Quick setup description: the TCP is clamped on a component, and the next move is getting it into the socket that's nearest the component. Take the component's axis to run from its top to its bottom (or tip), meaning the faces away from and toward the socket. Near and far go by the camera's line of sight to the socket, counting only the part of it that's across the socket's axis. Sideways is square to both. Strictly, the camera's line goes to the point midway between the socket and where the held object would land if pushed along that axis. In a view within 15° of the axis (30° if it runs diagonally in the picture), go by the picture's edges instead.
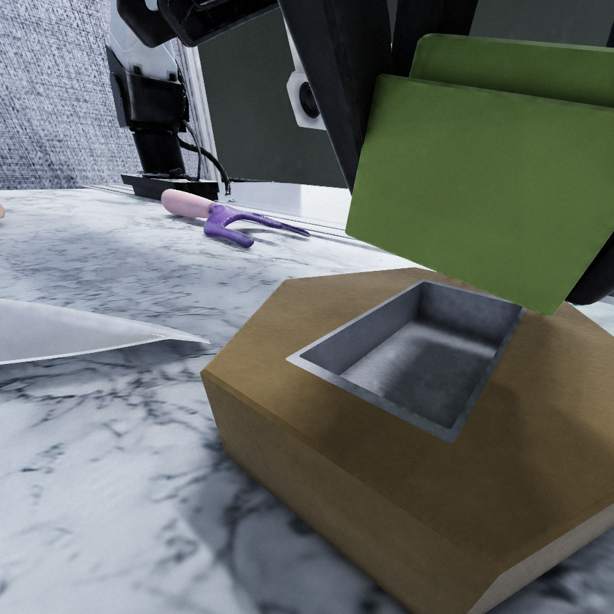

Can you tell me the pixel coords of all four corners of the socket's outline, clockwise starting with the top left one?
[297, 355], [423, 281], [523, 306], [450, 430]

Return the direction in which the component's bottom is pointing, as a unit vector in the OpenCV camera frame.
[-0.22, 0.79, 0.57]

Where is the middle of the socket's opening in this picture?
[431, 326]

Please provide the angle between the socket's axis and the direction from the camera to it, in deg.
65°

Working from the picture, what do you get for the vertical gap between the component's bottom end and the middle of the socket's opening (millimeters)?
19 mm

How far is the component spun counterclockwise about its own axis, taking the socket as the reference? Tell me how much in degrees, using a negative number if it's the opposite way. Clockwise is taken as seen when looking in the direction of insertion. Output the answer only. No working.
2

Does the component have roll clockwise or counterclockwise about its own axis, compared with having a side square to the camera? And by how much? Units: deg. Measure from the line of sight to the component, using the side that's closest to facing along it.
clockwise, 9°

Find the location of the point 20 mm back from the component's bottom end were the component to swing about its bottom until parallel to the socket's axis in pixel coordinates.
[514, 135]

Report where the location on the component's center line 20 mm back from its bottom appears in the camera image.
[534, 139]

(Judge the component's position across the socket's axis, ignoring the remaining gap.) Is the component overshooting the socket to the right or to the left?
right

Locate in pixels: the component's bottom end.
[480, 250]

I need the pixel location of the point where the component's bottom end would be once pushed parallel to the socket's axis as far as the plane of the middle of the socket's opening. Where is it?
[458, 328]

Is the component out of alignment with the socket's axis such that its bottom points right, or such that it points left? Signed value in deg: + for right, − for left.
-10

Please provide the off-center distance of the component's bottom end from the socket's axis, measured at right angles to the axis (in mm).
7 mm
